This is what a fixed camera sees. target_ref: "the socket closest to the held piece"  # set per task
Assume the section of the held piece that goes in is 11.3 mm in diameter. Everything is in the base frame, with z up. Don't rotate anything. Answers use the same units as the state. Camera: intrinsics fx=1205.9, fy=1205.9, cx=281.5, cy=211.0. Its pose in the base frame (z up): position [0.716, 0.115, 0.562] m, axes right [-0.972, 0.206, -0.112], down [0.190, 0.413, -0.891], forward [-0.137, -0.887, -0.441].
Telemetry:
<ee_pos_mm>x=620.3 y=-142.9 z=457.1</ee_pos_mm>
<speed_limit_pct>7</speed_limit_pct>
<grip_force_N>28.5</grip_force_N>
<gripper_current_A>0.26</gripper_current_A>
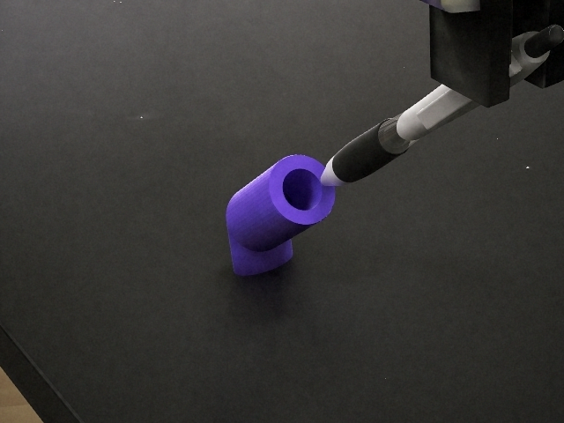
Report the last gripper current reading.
0.26 A
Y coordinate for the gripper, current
-142.9 mm
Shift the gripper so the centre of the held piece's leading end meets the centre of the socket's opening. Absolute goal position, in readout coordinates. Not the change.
x=628.9 y=-139.8 z=456.9
